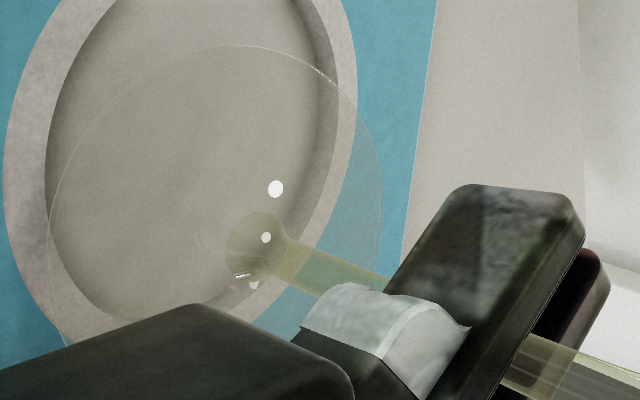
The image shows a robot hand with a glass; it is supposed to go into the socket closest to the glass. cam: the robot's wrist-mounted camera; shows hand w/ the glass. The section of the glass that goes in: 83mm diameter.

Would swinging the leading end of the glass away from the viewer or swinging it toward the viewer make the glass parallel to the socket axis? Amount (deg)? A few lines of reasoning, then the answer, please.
If it were straight, the glass would be seen about 49° from end-on
It's seen about 35° from end-on
Its rear end leans 49 - 35 = 14° toward the viewer, so its leading end points away from the viewer
Answer: toward, 14°
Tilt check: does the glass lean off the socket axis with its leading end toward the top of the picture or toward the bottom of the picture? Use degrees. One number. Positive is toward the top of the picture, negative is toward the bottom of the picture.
-1
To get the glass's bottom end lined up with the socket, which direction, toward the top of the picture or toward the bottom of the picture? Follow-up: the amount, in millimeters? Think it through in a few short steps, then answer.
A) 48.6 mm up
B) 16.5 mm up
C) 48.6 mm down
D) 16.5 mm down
Leading end at (235, 237), socket at (218, 150)
Gap along the axis ≈ 11.9 mm
Pushed straight in, it lands at (198, 221)
Its miss has a component of 73.0 px toward the bottom of the picture
Scale that way ≈ 4.42 px/mm
Offset = 73.0 / 4.42 = 16.5 mm
Answer: B
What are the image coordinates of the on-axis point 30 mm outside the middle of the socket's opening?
(319, 186)
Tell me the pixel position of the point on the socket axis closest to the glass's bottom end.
(255, 164)
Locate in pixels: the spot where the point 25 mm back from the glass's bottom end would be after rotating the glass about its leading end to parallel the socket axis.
(322, 276)
